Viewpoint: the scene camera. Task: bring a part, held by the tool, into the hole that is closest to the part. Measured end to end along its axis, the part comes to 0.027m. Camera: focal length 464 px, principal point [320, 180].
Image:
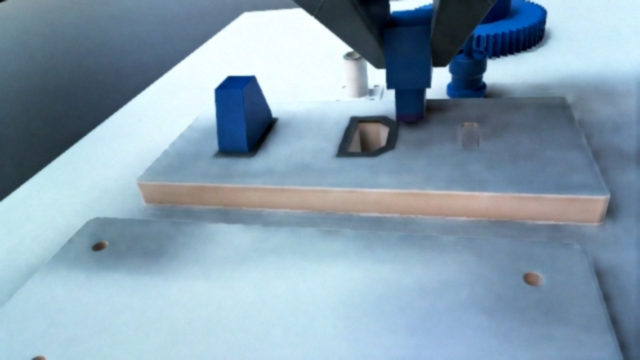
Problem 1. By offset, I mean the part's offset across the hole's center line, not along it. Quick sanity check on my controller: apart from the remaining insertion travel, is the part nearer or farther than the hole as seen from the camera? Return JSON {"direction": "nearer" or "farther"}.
{"direction": "farther"}
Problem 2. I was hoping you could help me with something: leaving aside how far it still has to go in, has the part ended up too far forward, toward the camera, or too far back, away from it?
back
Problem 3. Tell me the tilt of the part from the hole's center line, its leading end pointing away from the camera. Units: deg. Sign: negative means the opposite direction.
-4
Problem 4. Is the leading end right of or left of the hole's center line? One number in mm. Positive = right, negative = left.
12
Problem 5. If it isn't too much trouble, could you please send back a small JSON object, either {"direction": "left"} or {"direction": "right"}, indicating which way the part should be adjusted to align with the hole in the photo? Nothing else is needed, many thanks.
{"direction": "left"}
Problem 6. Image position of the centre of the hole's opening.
[370, 135]
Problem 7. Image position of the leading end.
[411, 110]
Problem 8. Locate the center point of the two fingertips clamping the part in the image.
[407, 59]
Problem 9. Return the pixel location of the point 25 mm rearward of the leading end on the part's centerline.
[410, 24]
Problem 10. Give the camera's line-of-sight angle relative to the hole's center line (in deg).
61°
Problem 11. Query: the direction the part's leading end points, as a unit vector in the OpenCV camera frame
[0.12, 0.86, 0.50]
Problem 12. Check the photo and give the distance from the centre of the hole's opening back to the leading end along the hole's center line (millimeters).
1 mm
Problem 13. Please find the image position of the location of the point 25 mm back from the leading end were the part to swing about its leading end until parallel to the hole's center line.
[410, 25]
